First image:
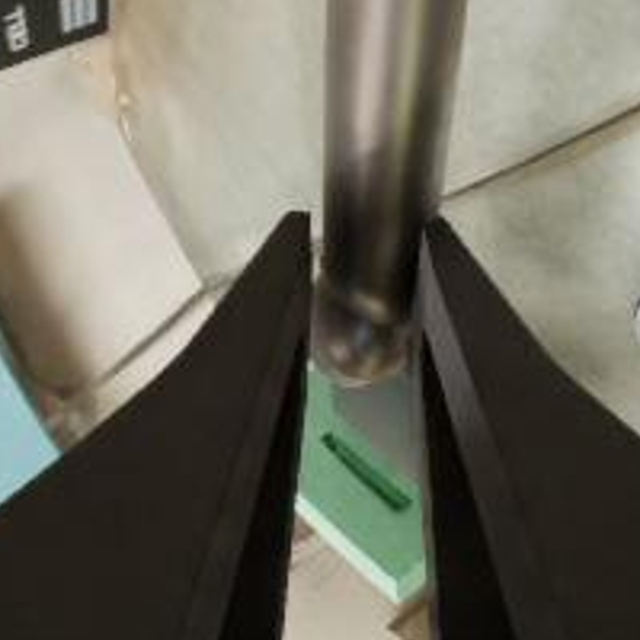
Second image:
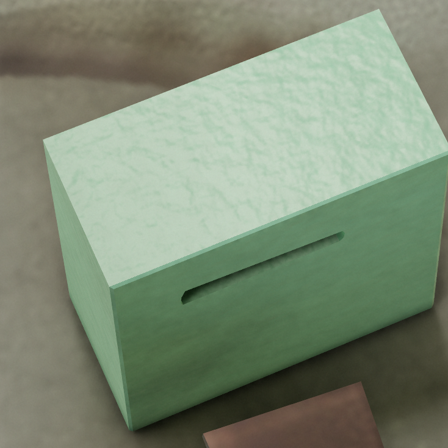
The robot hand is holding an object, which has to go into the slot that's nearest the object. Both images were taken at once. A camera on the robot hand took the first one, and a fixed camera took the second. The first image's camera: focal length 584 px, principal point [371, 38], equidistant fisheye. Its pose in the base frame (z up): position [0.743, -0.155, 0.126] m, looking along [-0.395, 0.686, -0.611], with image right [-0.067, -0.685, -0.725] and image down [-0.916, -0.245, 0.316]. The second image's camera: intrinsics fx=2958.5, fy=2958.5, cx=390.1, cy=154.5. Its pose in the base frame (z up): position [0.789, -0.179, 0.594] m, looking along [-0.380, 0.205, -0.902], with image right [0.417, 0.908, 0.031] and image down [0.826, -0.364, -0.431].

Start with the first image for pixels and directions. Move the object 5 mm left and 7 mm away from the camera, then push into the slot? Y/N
No. Tilt the object's tail end 5 degrees left, pivoting on its leading end. Then make that move, and guide it straight in.
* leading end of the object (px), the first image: [377, 448]
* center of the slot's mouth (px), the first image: [362, 472]
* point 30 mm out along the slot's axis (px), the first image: [352, 423]
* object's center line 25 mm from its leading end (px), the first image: [382, 396]
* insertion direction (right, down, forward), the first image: [0.07, 0.92, 0.39]
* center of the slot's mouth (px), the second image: [263, 265]
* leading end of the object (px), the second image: [281, 408]
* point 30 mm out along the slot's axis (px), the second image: [328, 403]
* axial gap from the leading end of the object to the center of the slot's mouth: 27 mm
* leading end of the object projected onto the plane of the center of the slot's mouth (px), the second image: [222, 282]
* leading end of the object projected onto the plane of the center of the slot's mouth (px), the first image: [384, 490]
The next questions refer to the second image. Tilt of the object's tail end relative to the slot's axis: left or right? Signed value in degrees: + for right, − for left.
-5
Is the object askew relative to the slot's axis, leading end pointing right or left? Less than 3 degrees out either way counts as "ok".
right
